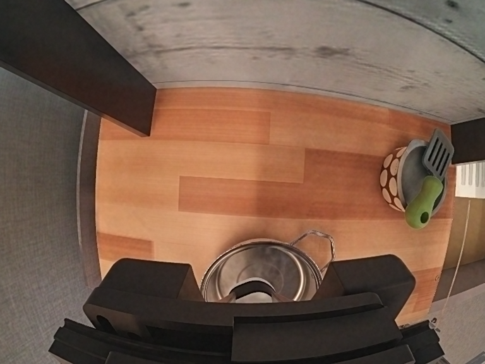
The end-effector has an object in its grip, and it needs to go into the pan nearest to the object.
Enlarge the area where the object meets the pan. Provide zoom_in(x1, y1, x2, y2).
zoom_in(120, 94, 390, 364)
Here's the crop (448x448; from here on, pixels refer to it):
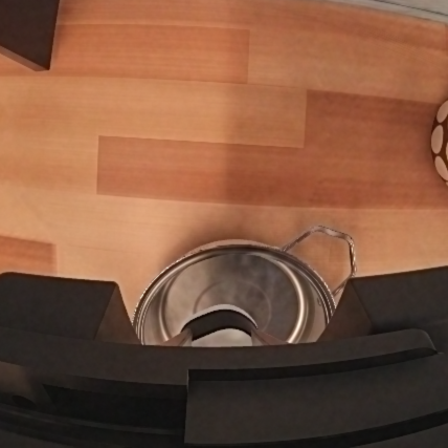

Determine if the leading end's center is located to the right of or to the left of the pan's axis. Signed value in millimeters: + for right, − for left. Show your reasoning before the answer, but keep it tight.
Leading end at (219, 336), pan at (236, 342)
Gap along the axis ≈ 2.0 mm
Pushed straight in, it lands at (218, 334)
Its miss has a component of 16.7 px left
Scale that way ≈ 2.18 px/mm
Offset = 16.7 / 2.18 = 7.7 mm
=> -7.7

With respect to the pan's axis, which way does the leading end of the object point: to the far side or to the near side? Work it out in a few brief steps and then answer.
If it were straight, the object would be seen about 31° from end-on
It's seen about 28° from end-on
Its back end leans 31 - 28 = 3° to the near side, so its leading end points to the far side
=> far side

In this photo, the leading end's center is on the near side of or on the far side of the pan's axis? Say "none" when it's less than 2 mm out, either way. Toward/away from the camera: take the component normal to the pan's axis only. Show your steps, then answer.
Leading end at (219, 336), pan at (236, 342)
Gap along the axis ≈ 2.0 mm
Pushed straight in, it lands at (218, 334)
Its miss has a component of 9.5 px to the near side
Scale that way ≈ 1.78 px/mm
Offset = 9.5 / 1.78 = 5.3 mm
=> near side

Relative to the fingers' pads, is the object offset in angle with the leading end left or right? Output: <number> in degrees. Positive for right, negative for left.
-1

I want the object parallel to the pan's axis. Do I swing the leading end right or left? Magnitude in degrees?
right, 1 degree

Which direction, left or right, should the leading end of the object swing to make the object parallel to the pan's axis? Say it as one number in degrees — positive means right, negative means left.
1
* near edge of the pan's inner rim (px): (228, 246)
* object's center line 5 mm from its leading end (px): (219, 341)
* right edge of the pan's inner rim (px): (336, 327)
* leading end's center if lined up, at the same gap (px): (236, 344)
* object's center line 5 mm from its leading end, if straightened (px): (219, 342)
